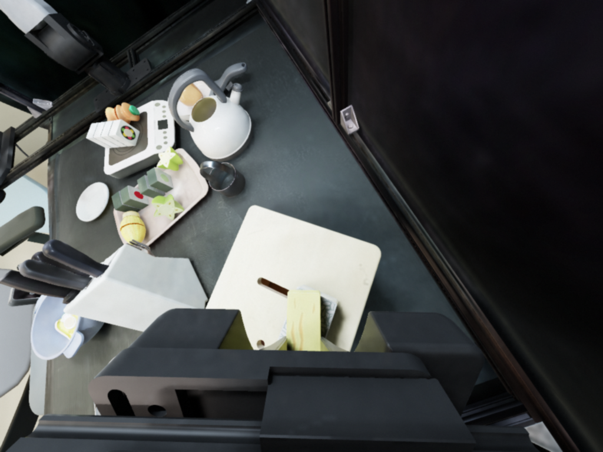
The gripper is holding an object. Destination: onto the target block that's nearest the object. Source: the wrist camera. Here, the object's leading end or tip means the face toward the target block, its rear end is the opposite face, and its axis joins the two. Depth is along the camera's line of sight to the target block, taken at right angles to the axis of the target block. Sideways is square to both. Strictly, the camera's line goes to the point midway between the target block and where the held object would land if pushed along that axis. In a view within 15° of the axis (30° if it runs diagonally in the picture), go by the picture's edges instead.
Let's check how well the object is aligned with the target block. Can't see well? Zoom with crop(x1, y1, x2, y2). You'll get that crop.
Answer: crop(200, 220, 410, 430)
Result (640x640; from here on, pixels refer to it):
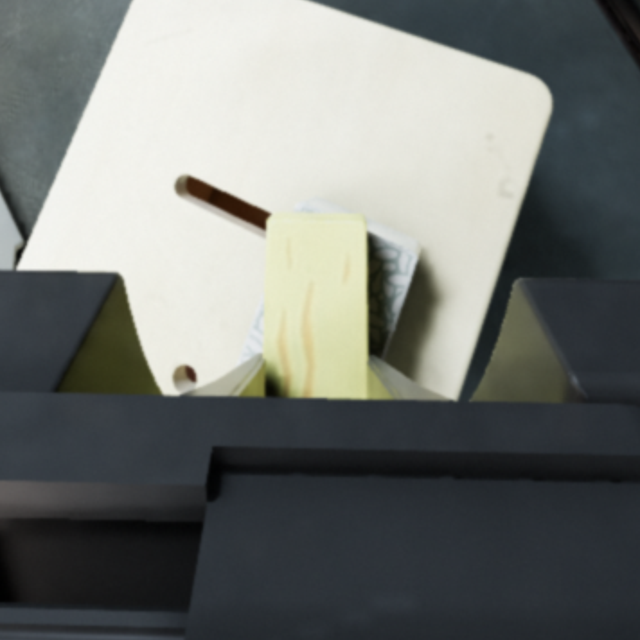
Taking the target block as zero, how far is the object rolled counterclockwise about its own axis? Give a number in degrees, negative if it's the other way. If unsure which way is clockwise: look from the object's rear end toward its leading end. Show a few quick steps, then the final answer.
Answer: Across its leading end, its midline runs from x=267, y=366 to x=366, y=370
Matched to the target block, that would run from x=271, y=347 to x=363, y=389
So it's rolled about 20° counterclockwise
So: 20
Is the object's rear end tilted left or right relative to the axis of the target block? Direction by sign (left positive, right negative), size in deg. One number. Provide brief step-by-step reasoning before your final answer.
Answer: Leading end at x=317, y=368
10 mm back along its center line: x=315, y=386
If it were straight, that would be at x=307, y=384
The difference has a component of 7.4 px right
At about 4.54 px/mm, that's 7.4 / 4.54 = 1.6 mm
Its rear end leans asin(1.6 / 10) = 9° that way, so its leading end points left
So: -9
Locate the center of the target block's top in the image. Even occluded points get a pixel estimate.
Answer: x=310, y=355
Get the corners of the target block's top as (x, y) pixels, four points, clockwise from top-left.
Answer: x=297, y=203, x=416, y=257, x=324, y=528, x=205, y=453
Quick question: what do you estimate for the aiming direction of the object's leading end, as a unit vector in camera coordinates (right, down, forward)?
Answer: [0.06, 0.20, 0.98]
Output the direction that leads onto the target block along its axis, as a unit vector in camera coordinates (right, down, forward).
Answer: [0.24, 0.22, 0.95]
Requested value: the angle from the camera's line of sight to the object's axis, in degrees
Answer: 21 deg
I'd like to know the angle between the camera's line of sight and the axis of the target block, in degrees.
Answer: 23 deg
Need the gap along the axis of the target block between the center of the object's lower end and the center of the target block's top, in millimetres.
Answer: 6.8 mm
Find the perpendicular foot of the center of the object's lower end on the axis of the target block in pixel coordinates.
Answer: x=303, y=365
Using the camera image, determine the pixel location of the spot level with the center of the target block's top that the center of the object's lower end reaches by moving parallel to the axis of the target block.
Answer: x=322, y=358
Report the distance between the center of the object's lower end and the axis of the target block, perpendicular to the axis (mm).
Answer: 3.5 mm
